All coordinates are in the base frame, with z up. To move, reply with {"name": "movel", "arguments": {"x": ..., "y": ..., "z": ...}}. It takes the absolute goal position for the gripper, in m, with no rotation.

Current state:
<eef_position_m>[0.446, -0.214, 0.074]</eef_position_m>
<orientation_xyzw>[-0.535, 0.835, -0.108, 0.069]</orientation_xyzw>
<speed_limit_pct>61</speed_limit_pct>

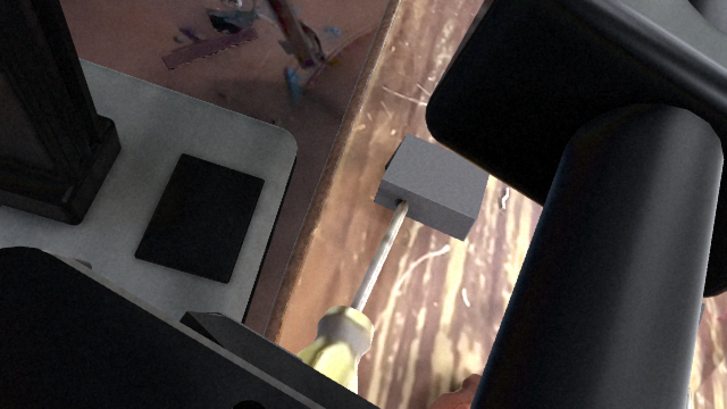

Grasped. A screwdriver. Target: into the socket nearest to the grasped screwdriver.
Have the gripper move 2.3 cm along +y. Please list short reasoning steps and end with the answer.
Now at [0.446, -0.214, 0.074]
Move by [0.000, 0.023, 0.000]
x: 0.446 + 0.000 = 0.446
y: -0.214 + 0.023 = -0.191
z: 0.074 + 0.000 = 0.074
=> {"name": "movel", "arguments": {"x": 0.446, "y": -0.191, "z": 0.074}}
